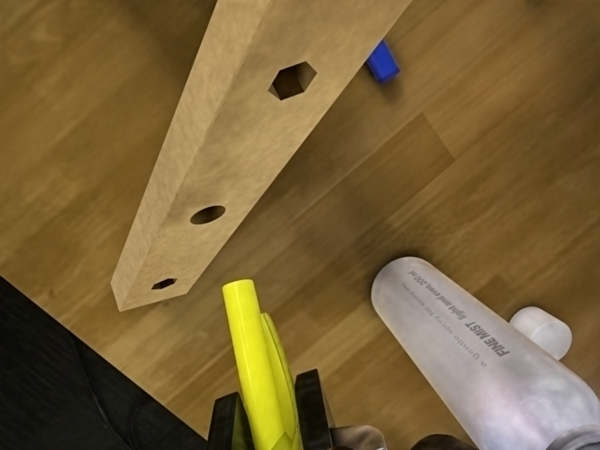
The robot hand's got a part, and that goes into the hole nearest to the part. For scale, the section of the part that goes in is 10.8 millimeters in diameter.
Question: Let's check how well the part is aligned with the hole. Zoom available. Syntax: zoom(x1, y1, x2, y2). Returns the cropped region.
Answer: zoom(30, 130, 350, 450)
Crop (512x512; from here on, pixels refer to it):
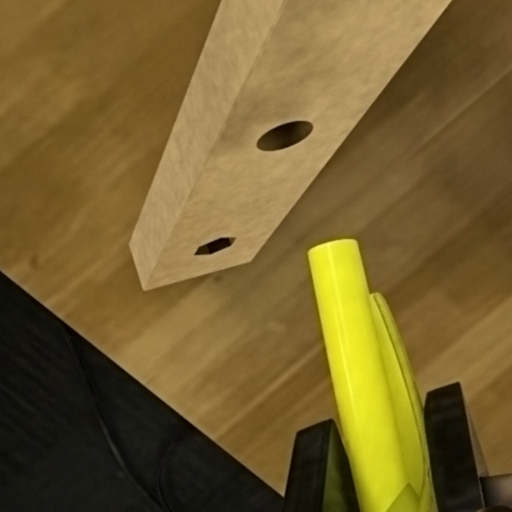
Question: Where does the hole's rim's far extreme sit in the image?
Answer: (289, 146)
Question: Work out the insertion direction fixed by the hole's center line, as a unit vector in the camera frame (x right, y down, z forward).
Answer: [-0.41, -0.86, 0.29]
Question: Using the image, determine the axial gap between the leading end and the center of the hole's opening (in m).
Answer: 0.0310
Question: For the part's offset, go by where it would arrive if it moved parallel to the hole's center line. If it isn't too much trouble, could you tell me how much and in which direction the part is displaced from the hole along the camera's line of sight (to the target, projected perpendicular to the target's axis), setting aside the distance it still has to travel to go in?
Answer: 7.7 mm toward the camera
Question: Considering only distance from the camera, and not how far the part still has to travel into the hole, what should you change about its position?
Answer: Move it farther from the camera
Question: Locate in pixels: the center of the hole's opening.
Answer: (285, 136)
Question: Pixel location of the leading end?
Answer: (332, 246)
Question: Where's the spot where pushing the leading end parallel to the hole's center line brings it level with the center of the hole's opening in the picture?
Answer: (282, 123)
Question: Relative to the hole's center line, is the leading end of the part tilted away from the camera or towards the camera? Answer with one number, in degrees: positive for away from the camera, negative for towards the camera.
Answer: -1
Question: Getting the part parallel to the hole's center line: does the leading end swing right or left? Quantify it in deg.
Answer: 9 degrees left
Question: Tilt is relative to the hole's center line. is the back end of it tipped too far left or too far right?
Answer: left
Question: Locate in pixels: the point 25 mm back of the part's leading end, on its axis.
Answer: (358, 364)
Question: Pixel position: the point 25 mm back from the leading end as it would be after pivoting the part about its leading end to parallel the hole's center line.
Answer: (377, 357)
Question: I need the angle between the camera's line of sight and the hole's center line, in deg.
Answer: 67
